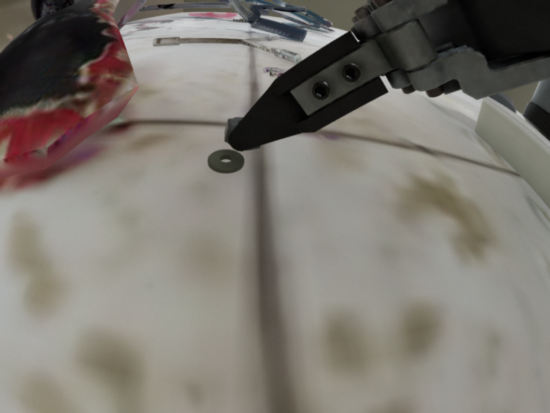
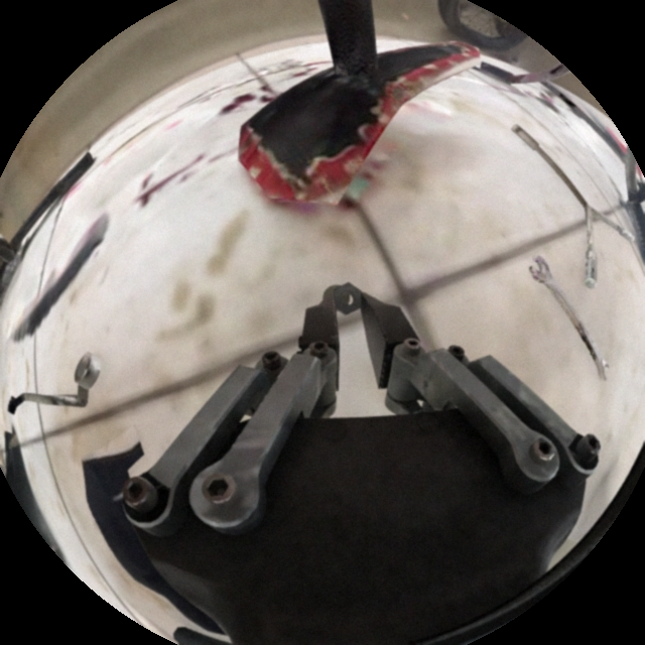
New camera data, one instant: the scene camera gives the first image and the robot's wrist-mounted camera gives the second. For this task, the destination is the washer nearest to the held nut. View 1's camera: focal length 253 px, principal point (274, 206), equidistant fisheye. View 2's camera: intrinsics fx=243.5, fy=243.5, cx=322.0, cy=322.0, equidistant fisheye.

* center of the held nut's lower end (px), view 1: (241, 141)
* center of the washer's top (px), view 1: (226, 158)
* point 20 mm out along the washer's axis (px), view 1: (227, 116)
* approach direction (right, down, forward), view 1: [-0.14, 0.71, 0.69]
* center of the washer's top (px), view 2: (336, 297)
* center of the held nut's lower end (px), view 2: (346, 300)
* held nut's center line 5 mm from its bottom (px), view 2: (347, 298)
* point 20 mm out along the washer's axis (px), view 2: (335, 283)
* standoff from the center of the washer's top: 6.9 mm
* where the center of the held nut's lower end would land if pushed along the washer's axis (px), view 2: (346, 304)
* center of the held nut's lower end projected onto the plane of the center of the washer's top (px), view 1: (240, 154)
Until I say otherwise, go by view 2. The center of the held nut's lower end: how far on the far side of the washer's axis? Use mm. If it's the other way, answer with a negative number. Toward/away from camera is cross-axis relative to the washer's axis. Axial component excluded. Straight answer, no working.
-4.2
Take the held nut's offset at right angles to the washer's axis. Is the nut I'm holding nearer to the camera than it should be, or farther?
It's nearer than it should be.
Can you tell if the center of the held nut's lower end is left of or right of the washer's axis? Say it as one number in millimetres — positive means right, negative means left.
5.6
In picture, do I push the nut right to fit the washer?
No
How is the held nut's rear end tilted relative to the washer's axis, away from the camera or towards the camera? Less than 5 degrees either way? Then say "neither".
towards
